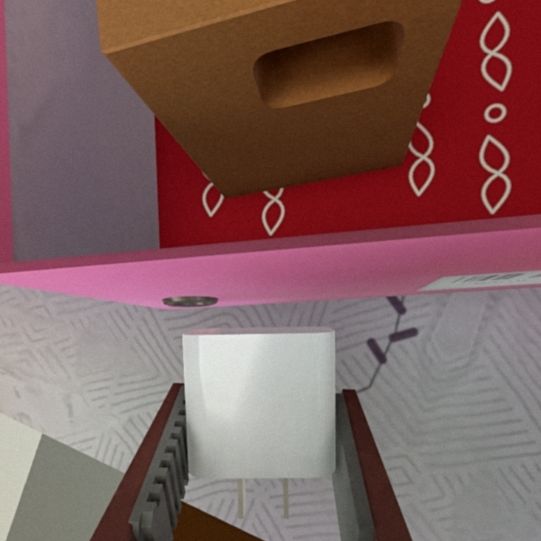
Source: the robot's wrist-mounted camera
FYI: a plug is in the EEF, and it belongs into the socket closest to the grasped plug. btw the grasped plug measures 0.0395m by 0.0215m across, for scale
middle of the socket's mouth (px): (326, 70)
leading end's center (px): (259, 330)
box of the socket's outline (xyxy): [247, 14, 409, 111]
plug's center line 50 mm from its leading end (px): (264, 504)
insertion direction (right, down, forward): [-0.11, -0.99, 0.02]
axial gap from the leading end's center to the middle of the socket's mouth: 71.0 mm
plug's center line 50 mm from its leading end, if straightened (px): (279, 514)
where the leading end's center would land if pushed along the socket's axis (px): (233, 76)
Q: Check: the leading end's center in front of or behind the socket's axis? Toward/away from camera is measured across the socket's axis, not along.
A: in front
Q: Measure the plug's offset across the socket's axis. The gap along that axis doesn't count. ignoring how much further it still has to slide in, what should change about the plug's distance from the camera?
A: make it farther
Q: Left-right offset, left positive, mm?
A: 26.1 mm
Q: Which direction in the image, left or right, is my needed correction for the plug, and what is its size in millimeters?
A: Right, 26.1 mm
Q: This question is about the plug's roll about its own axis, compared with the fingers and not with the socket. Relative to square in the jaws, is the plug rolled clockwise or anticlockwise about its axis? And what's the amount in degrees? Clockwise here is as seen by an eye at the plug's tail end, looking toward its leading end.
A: anticlockwise, 1°
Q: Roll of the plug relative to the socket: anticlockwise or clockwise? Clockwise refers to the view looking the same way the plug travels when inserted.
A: clockwise
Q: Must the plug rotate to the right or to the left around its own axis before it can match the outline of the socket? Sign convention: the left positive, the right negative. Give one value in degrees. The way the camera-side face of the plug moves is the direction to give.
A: 9
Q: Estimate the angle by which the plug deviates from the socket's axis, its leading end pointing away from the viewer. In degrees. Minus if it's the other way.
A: -6
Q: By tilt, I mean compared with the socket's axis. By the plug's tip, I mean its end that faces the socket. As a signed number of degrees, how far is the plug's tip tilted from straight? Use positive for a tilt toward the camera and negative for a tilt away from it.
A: +6°
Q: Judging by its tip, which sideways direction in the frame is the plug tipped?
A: Right
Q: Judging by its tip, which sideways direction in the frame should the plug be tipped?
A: Left
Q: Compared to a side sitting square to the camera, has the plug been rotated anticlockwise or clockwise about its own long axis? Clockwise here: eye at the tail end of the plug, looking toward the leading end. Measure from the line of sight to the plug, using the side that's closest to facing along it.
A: anticlockwise
